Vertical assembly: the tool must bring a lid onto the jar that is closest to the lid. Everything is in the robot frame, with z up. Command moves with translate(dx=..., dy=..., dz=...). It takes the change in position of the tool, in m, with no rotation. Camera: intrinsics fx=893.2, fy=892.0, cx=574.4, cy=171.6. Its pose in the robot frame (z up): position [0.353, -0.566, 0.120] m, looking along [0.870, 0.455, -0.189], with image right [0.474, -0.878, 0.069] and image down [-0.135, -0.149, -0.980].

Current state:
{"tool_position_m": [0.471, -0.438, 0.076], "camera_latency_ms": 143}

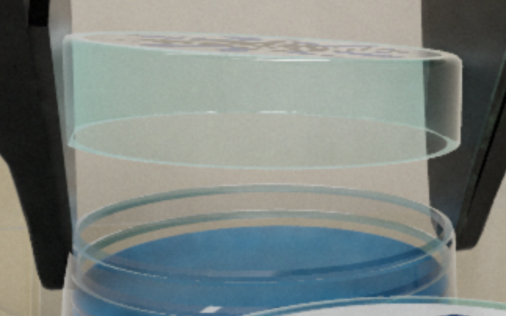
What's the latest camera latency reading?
143 ms
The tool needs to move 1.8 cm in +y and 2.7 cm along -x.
translate(dx=-0.027, dy=0.018, dz=0.000)
